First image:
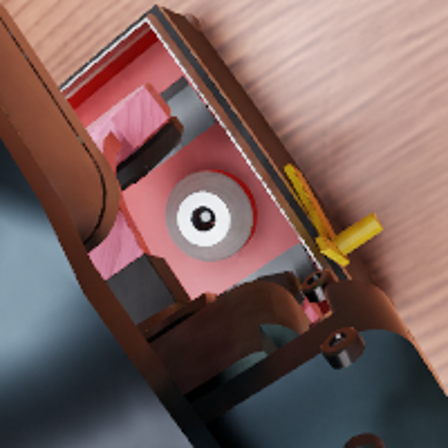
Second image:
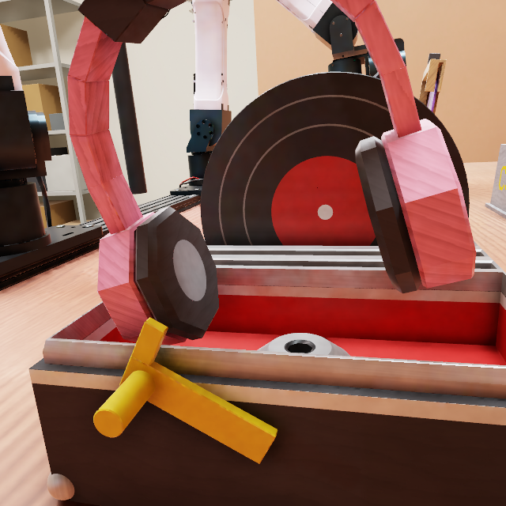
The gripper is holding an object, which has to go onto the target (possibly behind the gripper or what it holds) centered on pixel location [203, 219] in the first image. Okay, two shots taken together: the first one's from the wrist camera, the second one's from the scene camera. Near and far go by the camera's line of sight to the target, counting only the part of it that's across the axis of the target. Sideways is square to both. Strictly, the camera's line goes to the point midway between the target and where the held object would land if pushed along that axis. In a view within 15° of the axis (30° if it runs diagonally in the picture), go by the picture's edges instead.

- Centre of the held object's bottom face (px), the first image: (192, 224)
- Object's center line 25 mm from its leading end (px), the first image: (191, 245)
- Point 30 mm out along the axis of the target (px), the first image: (180, 230)
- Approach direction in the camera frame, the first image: [0.37, -0.17, 0.91]
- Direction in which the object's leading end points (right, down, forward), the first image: [0.10, -0.32, 0.94]
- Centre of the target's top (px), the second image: (299, 346)
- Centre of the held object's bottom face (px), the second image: (297, 303)
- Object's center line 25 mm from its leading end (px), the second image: (272, 237)
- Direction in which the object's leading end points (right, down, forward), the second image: [0.36, 0.88, 0.31]
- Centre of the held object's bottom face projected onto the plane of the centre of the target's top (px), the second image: (299, 347)
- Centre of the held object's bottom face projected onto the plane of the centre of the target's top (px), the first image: (204, 218)
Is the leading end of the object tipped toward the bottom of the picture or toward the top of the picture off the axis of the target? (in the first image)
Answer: Up
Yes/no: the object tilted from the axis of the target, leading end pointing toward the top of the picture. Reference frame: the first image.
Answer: Yes
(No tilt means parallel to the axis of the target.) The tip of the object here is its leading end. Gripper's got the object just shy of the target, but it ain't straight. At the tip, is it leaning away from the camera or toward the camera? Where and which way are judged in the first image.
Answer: Away
